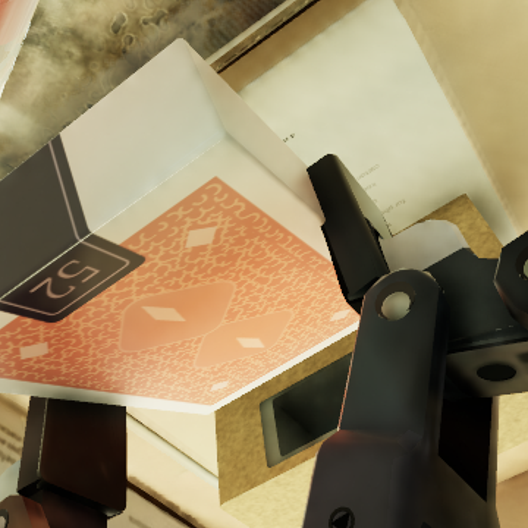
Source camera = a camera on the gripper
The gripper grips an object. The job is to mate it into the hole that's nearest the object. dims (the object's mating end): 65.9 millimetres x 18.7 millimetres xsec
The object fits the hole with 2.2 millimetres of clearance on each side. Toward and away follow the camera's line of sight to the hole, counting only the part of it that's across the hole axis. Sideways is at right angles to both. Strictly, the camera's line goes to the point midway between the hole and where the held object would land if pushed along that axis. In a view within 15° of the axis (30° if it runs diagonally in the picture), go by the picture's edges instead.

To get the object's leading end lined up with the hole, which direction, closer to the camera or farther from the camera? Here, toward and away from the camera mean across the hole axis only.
farther

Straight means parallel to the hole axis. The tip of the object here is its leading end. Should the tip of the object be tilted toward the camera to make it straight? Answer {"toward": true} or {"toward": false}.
{"toward": true}

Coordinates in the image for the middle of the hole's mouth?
(370, 376)

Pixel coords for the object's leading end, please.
(291, 331)

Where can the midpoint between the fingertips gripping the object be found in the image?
(201, 260)

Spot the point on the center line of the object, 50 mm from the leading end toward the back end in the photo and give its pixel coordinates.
(186, 287)

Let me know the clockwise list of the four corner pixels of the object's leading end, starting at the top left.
(187, 358), (380, 240), (413, 299), (207, 416)

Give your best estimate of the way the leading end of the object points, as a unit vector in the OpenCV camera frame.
[0.45, 0.24, 0.86]

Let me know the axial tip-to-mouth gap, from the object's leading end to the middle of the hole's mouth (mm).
35.1 mm

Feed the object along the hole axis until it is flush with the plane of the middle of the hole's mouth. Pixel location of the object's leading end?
(354, 396)
